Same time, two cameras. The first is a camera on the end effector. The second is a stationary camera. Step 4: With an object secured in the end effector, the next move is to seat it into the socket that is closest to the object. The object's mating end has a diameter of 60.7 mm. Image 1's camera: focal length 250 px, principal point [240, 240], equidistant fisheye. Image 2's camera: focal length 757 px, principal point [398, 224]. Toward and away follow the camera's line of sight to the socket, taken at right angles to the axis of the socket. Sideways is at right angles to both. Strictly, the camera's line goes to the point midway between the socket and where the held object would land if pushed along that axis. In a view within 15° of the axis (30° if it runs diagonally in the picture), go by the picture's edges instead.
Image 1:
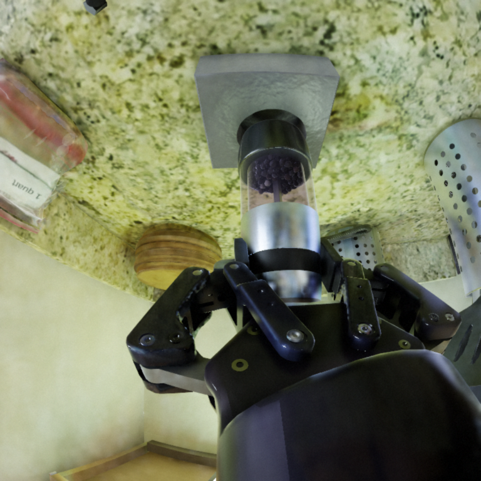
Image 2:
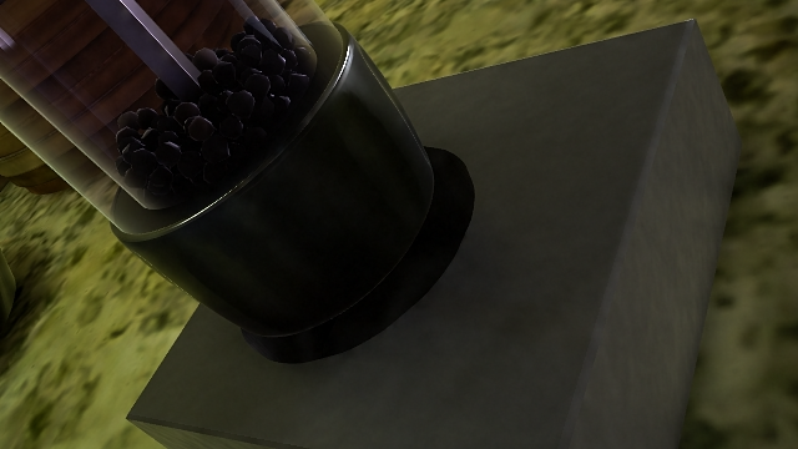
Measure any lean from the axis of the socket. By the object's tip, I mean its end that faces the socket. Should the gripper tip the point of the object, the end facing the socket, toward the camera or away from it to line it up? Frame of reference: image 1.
Away from it

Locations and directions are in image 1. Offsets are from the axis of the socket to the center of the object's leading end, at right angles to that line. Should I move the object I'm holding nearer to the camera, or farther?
I should move it nearer.

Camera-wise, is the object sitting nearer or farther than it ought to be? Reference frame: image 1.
farther
